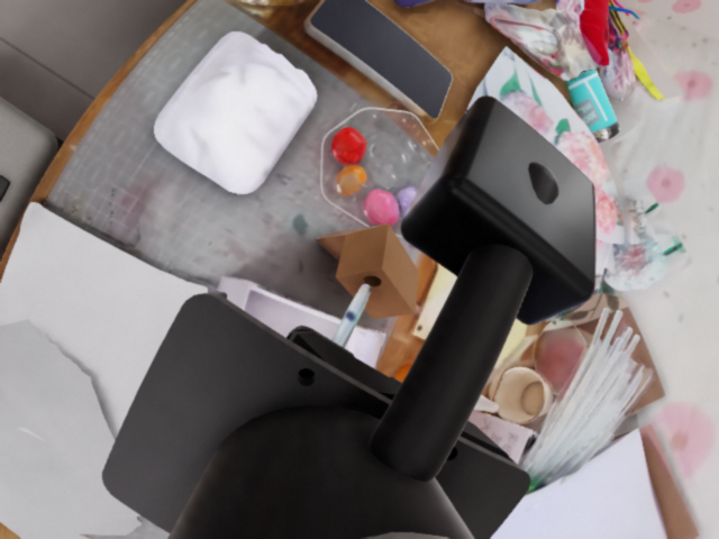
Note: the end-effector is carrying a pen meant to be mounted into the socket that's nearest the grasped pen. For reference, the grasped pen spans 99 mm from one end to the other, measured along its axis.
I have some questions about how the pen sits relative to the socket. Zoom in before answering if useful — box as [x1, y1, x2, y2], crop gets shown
[310, 220, 430, 340]
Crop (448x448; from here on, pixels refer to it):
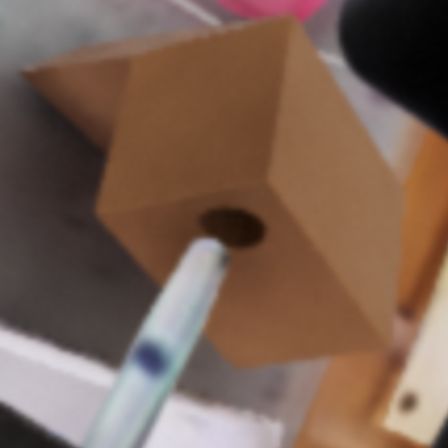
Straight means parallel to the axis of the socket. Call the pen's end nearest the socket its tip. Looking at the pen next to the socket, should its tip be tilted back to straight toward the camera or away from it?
Its tip should be tilted back toward the camera.
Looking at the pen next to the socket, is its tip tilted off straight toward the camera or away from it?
Its tip is tilted off away from the camera.
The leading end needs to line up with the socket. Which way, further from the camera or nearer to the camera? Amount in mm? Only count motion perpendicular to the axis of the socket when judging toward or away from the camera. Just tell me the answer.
Nearer, 3.6 mm
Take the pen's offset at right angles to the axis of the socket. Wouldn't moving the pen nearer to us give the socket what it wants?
Yes
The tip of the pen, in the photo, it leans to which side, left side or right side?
right
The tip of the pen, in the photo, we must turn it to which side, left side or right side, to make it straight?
left
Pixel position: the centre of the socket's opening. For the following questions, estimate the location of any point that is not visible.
(231, 228)
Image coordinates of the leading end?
(213, 247)
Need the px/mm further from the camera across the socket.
3.6
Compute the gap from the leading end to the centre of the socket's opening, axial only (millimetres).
1.7 mm
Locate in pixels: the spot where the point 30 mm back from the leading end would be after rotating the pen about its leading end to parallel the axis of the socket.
(183, 410)
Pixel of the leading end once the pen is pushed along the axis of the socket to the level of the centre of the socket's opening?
(215, 238)
